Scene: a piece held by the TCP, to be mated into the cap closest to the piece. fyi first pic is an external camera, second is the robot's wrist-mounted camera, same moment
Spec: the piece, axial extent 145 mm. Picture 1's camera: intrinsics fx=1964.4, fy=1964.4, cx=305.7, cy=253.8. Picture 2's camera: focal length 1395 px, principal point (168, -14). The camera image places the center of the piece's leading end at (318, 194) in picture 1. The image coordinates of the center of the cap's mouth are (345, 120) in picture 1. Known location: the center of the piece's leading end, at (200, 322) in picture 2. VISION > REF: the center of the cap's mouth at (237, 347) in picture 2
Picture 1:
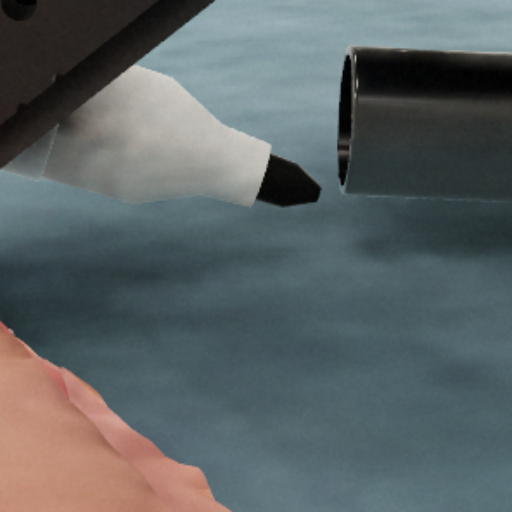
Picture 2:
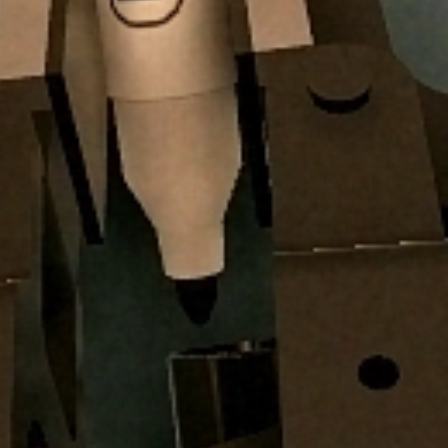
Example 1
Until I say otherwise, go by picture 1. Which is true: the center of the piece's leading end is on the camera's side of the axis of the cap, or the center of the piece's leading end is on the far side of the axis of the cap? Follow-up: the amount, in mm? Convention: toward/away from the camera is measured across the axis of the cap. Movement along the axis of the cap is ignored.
2.2 mm to the camera's side

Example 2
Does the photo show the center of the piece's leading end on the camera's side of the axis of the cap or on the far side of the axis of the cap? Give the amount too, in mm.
2.2 mm to the camera's side

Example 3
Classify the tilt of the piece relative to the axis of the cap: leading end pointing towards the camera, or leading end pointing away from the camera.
Away

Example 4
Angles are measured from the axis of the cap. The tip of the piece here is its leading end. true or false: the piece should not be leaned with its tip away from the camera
true

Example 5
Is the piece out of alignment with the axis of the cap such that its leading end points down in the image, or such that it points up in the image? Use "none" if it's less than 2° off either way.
Down

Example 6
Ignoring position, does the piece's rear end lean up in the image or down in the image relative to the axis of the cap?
Up

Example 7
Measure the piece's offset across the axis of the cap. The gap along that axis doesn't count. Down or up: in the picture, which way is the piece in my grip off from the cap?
down

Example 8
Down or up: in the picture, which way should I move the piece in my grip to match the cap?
up
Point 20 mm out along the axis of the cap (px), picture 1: (141, 111)
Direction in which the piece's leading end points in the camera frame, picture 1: [0.94, 0.30, 0.14]
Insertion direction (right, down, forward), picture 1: [1.00, 0.04, 0.08]
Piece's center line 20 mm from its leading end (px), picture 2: (179, 143)
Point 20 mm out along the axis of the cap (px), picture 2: (213, 154)
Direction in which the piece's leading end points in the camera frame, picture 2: [0.12, 0.99, 0.09]
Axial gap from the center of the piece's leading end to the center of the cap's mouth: 2.5 mm
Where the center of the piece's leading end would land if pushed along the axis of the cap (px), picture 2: (203, 346)
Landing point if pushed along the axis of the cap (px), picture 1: (344, 195)

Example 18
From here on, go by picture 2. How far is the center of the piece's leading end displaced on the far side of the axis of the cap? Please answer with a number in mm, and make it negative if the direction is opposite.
6.8

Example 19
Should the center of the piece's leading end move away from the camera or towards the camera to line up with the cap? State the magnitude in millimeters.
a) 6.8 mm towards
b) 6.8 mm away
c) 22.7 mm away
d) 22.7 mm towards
a

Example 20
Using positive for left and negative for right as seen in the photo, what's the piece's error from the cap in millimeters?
+3.6 mm

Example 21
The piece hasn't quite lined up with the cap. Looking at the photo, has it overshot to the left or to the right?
It has overshot to the left.
